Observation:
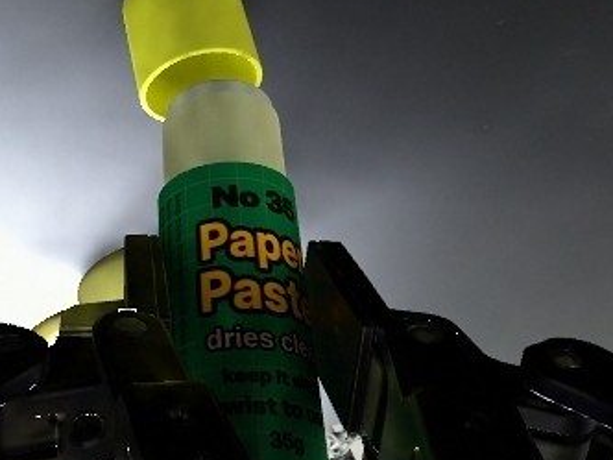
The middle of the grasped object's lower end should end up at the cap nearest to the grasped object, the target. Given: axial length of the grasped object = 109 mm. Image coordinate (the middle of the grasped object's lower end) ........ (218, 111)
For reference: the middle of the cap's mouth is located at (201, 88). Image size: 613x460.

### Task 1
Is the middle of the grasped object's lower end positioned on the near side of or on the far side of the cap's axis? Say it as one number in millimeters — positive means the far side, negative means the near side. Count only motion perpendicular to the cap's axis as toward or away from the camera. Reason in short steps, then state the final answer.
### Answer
Leading end at (218, 111), cap at (201, 88)
Gap along the axis ≈ 9.6 mm
Pushed straight in, it lands at (210, 79)
Its miss has a component of 6.4 px to the near side
Scale that way ≈ 2.33 px/mm
Offset = 6.4 / 2.33 = 2.7 mm
So: -2.7

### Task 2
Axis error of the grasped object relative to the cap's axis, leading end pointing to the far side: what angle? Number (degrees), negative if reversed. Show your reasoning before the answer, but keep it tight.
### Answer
If it were straight, the grasped object would be seen about 58° from end-on
It's seen about 52° from end-on
Its tail end leans 58 - 52 = 6° to the near side, so its leading end points to the far side
So: +6

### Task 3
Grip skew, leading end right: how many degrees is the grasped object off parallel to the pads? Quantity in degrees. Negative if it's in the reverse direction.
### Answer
0

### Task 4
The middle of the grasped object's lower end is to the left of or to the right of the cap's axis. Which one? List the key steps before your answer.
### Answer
Leading end at (218, 111), cap at (201, 88)
Gap along the axis ≈ 9.6 mm
Pushed straight in, it lands at (210, 79)
Its miss has a component of 11.0 px right
Scale that way ≈ 4.17 px/mm
Offset = 11.0 / 4.17 = 2.6 mm
So: Right

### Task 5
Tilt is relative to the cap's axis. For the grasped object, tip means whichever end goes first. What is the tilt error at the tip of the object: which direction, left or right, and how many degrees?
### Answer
Right, 8°

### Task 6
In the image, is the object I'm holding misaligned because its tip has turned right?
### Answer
Yes
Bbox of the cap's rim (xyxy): [145, 52, 257, 120]
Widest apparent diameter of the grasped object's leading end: 106 px
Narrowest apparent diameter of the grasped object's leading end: 65 px
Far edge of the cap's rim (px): (208, 117)
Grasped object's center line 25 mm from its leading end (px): (225, 201)
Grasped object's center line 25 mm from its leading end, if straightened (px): (242, 204)
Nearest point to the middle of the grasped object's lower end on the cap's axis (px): (209, 120)
